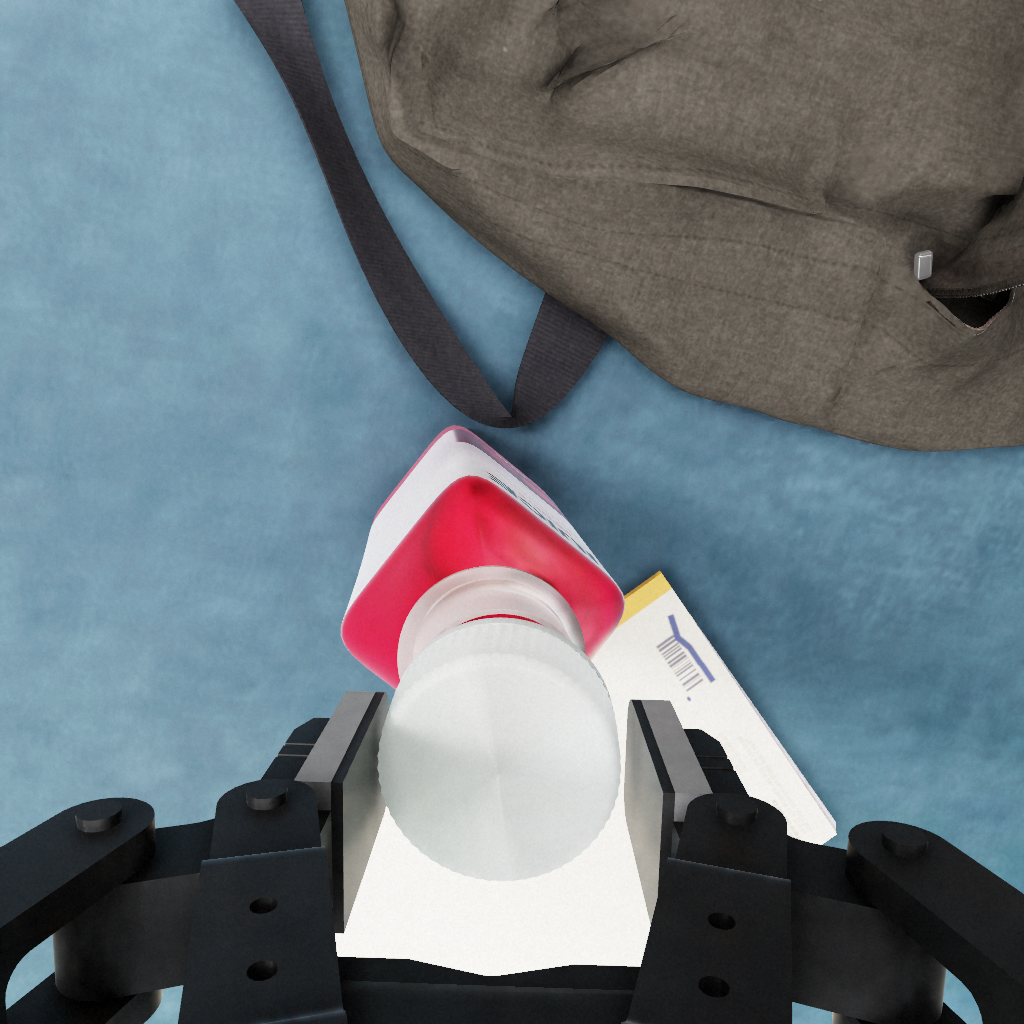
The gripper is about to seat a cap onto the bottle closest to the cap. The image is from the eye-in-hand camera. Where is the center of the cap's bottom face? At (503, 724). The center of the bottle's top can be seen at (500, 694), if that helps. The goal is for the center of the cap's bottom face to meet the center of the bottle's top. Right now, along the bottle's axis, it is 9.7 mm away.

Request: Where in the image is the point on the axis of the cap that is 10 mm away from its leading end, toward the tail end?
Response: (501, 749)

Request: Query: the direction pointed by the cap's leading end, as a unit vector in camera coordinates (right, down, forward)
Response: [0.02, -0.19, 0.98]

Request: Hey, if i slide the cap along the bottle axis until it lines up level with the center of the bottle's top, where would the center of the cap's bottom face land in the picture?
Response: (498, 703)

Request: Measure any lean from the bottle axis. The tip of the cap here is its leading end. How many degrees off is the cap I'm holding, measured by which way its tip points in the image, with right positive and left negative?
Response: 6.9°

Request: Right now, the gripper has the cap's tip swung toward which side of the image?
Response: Right

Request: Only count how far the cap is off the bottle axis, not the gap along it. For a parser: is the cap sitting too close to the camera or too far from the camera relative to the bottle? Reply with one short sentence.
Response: It is too far from the camera.

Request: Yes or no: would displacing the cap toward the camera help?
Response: Yes

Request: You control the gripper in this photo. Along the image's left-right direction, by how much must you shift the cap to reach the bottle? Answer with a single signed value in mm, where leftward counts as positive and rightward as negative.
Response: -1 mm

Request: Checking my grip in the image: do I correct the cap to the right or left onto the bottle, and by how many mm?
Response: Right, 1 mm
